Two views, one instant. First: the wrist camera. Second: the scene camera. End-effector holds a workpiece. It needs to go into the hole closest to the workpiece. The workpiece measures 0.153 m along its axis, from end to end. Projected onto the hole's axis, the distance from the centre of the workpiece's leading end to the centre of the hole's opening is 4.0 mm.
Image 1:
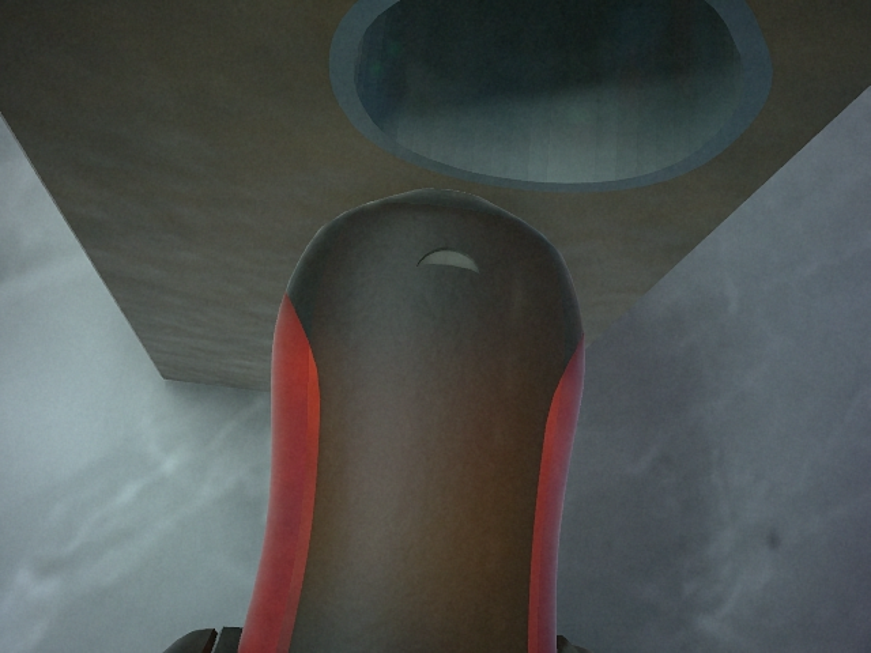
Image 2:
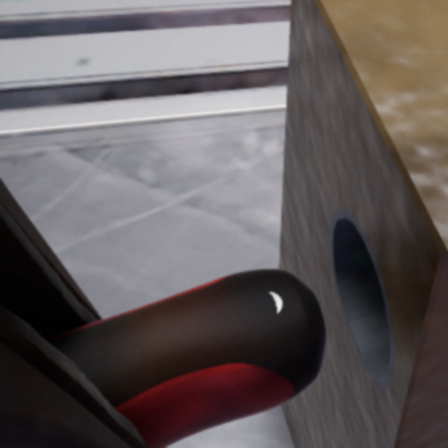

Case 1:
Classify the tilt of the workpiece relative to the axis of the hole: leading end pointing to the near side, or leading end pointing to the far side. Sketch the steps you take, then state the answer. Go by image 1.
If it were straight, the workpiece would be seen about 65° from end-on
It's seen about 71° from end-on
Its rear end leans 71 - 65 = 6° to the far side, so its leading end points to the near side
Final answer: Near side
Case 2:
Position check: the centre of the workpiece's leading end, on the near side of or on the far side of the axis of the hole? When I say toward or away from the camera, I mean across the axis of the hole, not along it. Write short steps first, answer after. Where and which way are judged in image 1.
Image 1: leading end at (444, 210), hole at (545, 94)
Image 2: leading end at (319, 315), hole at (360, 296)
Let g be the gap along the axis, d the offset away from image 1's camera, and s the offset to the right in image 1
s ≈ -5.7 mm
In image 1 it looks 7.9 mm out along the axis: 0.84 g + 0.54 d + 0.03 s = 7.9
In image 2 it looks 0.8 mm across the axis (down is positive): 0.62 d + 0.79 s = 0.8
Solving: g = 4.1 mm, d = 8.6 mm
Final answer: Far side
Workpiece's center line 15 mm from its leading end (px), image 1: (420, 432)
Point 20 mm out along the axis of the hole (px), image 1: (522, 423)
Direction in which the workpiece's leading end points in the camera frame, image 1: [0.10, -0.97, 0.21]
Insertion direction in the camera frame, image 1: [0.10, -0.95, 0.31]
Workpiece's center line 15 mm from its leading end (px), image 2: (218, 352)
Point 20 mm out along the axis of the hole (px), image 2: (217, 341)
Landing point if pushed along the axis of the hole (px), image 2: (345, 306)
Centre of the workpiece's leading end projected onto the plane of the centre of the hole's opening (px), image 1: (449, 157)
